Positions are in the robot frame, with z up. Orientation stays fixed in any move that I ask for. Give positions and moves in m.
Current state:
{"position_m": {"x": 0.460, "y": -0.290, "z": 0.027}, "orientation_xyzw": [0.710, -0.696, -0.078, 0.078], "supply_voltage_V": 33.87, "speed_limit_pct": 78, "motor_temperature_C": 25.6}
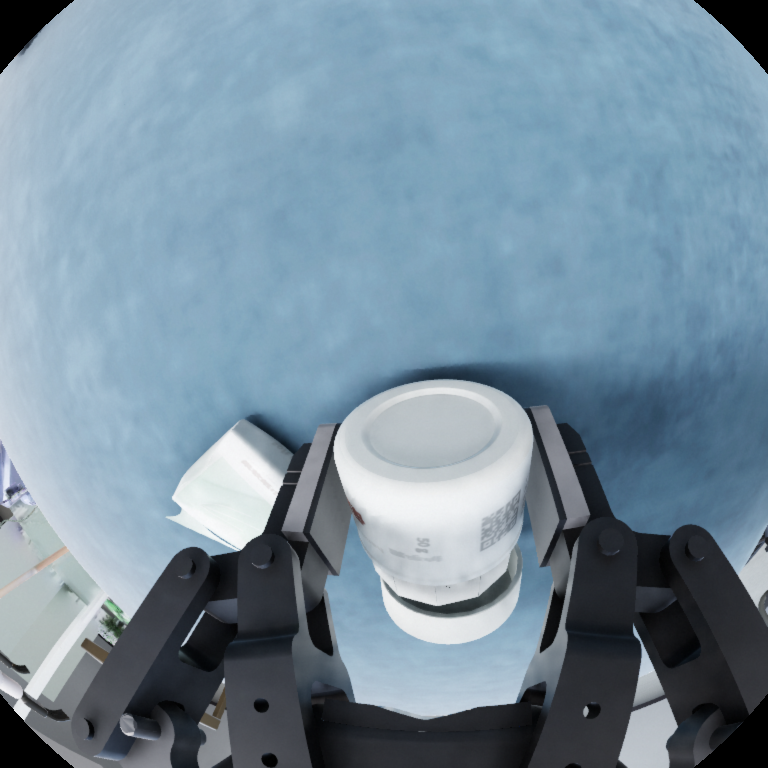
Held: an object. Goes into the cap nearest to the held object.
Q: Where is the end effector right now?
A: {"x": 0.460, "y": -0.290, "z": 0.027}
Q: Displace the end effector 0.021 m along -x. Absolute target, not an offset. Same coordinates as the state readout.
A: {"x": 0.439, "y": -0.290, "z": 0.027}
